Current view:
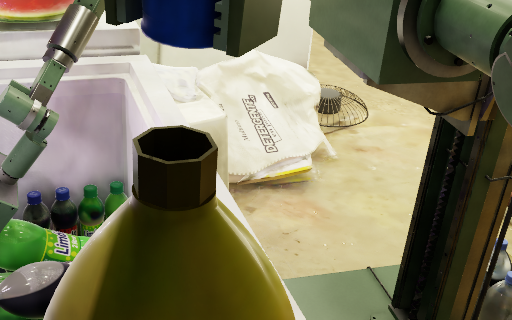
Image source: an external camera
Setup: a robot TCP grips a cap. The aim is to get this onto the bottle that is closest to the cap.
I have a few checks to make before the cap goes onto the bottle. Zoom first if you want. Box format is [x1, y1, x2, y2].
[80, 0, 320, 240]
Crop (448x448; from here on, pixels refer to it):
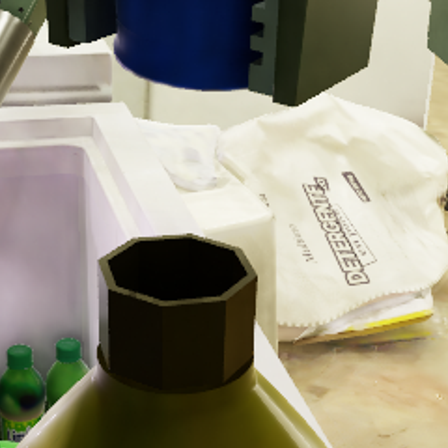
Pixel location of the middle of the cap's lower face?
x=217, y=48
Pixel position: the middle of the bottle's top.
x=178, y=267
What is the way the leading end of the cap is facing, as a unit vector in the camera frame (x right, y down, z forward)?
[-0.04, 0.82, 0.57]
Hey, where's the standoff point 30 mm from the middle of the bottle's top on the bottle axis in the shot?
x=181, y=83
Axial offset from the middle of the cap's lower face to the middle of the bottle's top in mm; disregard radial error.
31.8 mm
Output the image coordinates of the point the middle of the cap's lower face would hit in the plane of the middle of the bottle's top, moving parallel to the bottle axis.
x=211, y=234
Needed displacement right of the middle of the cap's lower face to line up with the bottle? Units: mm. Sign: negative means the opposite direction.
-5.2
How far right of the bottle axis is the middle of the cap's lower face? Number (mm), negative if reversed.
5.2
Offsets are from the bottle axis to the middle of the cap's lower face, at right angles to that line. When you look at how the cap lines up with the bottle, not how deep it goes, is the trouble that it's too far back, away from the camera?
Yes
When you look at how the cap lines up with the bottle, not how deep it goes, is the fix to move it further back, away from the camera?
No
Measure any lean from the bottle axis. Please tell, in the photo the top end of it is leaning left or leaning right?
left
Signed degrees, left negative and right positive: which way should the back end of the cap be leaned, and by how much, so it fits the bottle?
+3°
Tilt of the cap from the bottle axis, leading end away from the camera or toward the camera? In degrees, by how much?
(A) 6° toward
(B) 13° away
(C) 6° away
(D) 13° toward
C
